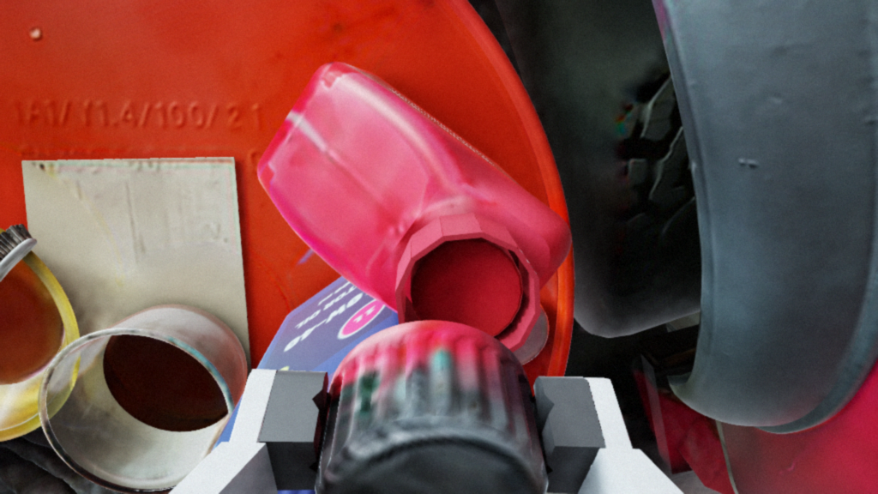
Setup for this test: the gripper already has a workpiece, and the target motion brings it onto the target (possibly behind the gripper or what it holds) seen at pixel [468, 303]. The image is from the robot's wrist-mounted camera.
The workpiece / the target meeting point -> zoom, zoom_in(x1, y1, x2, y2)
zoom_in(180, 34, 640, 494)
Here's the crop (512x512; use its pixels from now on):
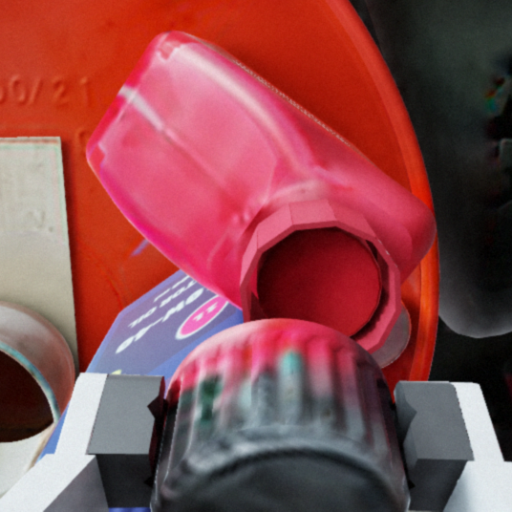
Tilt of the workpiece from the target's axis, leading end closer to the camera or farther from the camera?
Closer
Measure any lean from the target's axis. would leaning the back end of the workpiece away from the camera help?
no
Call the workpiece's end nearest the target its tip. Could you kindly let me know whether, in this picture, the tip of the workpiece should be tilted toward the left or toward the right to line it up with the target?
The tip should be tilted toward the left.
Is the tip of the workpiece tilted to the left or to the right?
The tip is tilted to the right.
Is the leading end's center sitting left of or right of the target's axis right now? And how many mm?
12.3 mm left
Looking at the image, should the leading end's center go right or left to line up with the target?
Right
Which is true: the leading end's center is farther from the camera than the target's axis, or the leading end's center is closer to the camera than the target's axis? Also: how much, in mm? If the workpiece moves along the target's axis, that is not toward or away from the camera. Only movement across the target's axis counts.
11.7 mm farther
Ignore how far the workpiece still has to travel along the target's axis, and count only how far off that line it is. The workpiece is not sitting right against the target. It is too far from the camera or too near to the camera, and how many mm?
Too far from the camera, by 11.7 mm.
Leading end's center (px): (278, 414)
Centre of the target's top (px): (321, 299)
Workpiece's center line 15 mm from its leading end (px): (280, 472)
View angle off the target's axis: 22°
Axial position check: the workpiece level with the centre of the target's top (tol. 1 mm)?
No
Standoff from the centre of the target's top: 27.1 mm
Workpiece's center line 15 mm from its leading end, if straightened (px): (280, 461)
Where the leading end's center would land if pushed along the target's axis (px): (275, 351)
